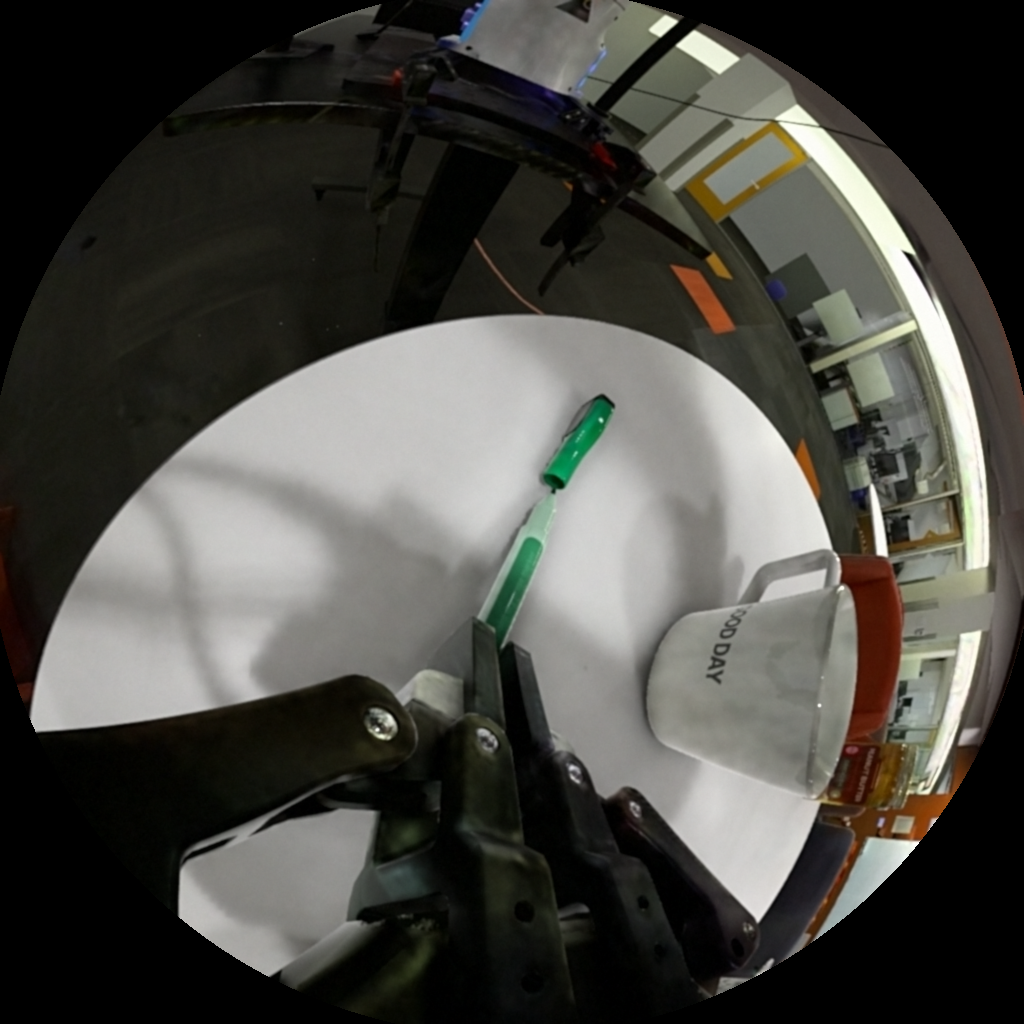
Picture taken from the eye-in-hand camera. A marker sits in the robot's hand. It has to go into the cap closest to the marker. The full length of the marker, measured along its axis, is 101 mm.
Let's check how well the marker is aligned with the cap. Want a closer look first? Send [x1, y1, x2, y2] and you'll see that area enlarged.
[500, 450, 600, 550]
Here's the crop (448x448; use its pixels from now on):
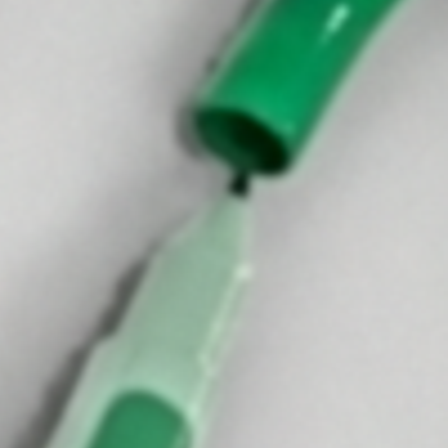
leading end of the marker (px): [249, 168]
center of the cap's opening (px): [242, 141]
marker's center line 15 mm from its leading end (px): [196, 288]
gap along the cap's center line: 0.0009 m

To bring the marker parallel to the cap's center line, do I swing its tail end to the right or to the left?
left

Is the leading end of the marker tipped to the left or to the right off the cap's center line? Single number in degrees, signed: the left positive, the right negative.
4.5

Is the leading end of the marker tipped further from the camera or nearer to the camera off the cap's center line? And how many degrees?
14.1° further
